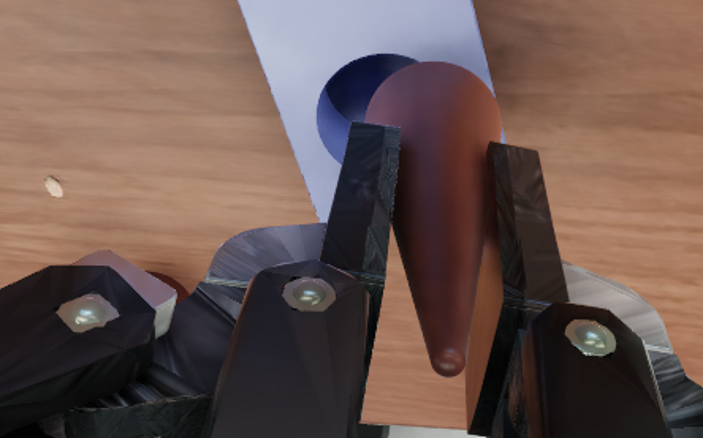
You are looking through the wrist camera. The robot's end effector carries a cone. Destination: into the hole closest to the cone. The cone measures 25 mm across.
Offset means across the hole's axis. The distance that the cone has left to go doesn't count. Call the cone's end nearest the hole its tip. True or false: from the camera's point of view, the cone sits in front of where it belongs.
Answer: True

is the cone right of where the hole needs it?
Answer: yes

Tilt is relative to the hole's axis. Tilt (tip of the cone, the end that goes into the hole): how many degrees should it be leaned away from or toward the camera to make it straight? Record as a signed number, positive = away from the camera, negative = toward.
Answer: -9.3°

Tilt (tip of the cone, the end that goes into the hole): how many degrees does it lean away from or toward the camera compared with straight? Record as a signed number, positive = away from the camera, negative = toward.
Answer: 9.3°

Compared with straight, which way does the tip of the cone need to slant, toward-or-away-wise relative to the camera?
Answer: Toward the camera
